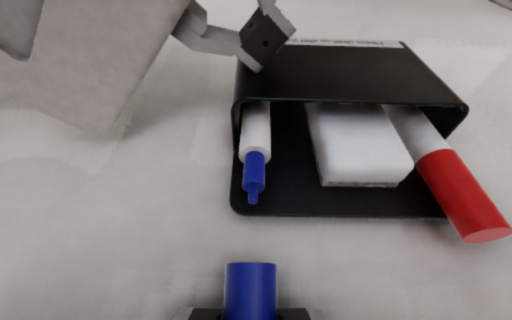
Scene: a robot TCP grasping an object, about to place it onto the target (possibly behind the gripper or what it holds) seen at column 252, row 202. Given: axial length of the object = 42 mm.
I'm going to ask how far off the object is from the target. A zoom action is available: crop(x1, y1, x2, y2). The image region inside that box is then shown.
crop(150, 150, 320, 320)
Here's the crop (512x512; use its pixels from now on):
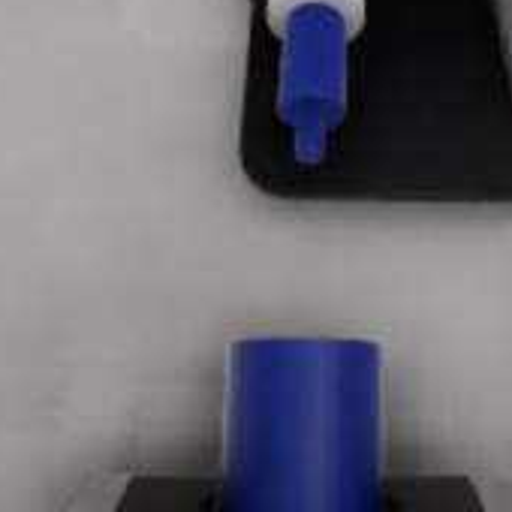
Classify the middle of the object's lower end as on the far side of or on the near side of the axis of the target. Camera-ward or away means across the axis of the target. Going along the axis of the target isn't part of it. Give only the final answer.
near side
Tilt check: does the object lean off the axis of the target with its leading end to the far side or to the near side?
near side
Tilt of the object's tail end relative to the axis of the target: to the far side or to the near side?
far side
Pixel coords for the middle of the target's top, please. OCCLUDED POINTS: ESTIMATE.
(309, 159)
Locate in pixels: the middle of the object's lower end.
(304, 346)
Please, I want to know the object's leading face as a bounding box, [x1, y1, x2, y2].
[227, 337, 381, 353]
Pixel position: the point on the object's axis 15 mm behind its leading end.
(302, 493)
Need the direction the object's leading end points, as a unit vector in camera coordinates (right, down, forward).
[0.01, -0.86, 0.50]
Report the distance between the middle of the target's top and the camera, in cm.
10.4 cm
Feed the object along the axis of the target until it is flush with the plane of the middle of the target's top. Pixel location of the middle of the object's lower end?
(309, 152)
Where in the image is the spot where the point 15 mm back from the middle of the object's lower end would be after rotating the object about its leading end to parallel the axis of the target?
(301, 492)
